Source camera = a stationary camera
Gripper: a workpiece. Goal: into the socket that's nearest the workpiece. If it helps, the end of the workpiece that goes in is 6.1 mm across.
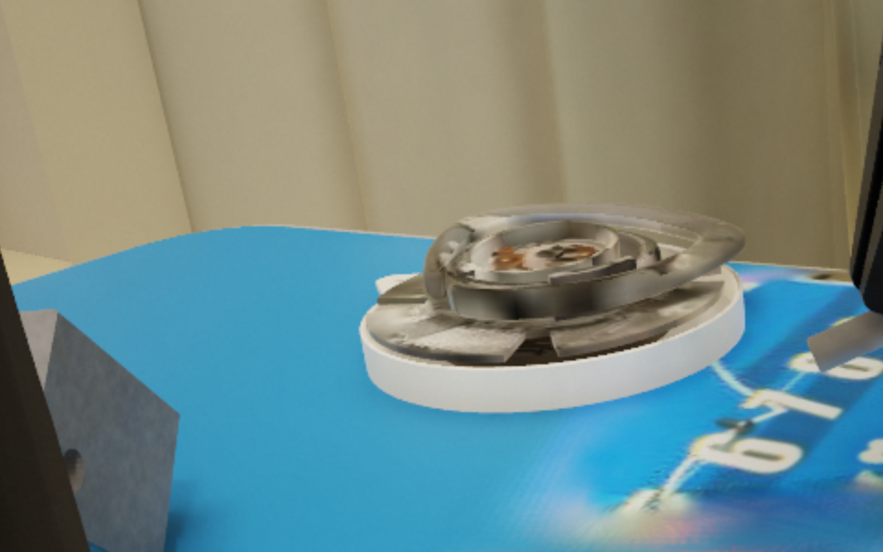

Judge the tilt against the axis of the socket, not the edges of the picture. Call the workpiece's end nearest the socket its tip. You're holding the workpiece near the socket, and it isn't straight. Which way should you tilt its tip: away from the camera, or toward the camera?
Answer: toward
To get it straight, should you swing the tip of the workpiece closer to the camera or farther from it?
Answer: closer
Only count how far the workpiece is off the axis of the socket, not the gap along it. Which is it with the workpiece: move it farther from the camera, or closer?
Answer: Move it farther from the camera, 4.0 mm.
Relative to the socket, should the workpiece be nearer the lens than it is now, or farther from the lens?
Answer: Farther
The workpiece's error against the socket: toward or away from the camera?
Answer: Toward
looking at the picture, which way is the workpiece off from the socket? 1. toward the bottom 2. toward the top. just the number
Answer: 2
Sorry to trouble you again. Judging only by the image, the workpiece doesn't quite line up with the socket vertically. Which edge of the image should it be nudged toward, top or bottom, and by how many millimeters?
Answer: Bottom, 7.2 mm
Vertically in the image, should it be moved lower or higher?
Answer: Lower
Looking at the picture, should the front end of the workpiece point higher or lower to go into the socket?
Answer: higher
